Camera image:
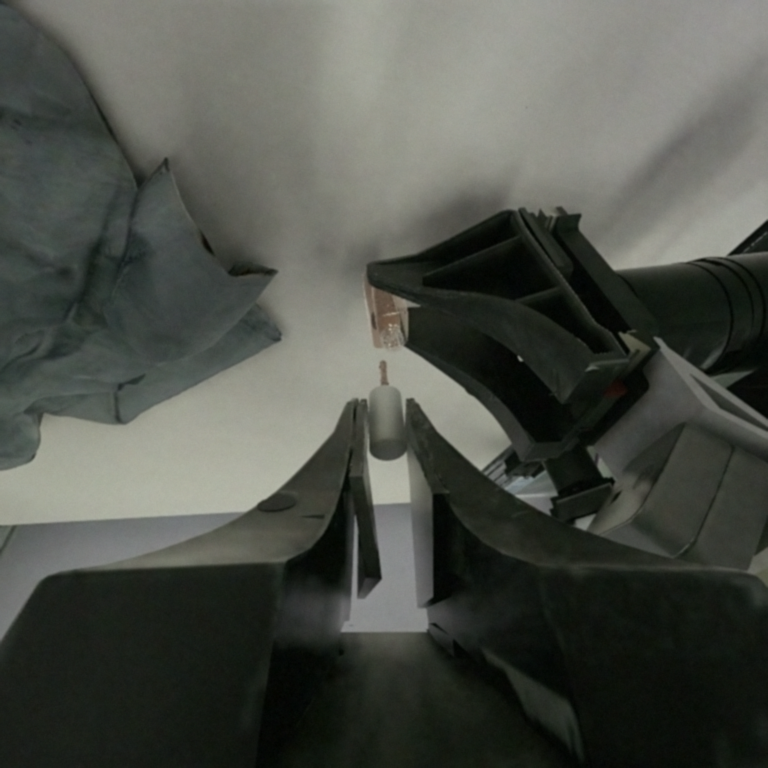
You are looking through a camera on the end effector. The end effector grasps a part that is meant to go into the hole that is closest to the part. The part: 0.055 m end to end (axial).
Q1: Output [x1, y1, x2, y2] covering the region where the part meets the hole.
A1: [330, 320, 440, 430]
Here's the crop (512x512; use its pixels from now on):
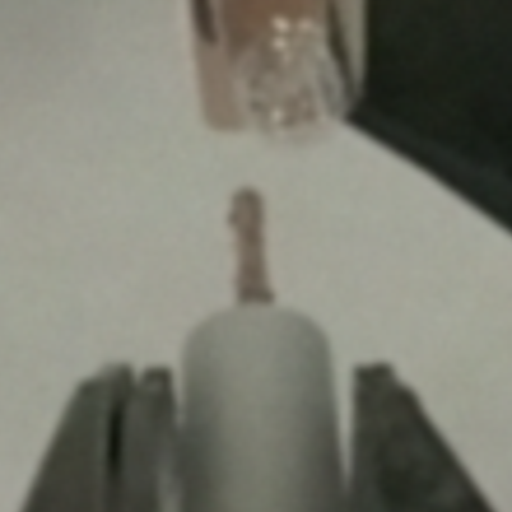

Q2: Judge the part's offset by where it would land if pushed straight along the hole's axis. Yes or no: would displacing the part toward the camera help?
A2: Yes

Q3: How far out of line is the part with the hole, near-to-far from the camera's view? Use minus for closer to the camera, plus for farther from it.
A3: +3 mm

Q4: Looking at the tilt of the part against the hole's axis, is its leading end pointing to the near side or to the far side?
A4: Far side

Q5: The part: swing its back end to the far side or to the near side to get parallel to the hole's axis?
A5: Far side

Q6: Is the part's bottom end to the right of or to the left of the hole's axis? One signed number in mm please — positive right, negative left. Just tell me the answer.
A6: -7

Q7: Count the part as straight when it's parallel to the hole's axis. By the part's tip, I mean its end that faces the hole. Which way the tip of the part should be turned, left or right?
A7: It should be turned to the left.

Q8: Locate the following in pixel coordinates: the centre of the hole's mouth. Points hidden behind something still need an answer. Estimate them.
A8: (295,122)

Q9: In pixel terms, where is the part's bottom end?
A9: (245,198)

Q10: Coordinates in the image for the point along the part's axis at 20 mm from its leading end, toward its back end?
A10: (253,325)

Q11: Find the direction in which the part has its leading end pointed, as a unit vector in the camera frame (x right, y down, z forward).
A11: [-0.04, -0.68, 0.74]

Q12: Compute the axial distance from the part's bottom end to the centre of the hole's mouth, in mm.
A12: 6

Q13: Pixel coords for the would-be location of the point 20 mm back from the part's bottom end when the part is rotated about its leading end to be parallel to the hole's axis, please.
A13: (273,346)

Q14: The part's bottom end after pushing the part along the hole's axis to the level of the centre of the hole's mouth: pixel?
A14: (237,155)

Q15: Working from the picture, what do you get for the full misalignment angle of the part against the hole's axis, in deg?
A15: 11
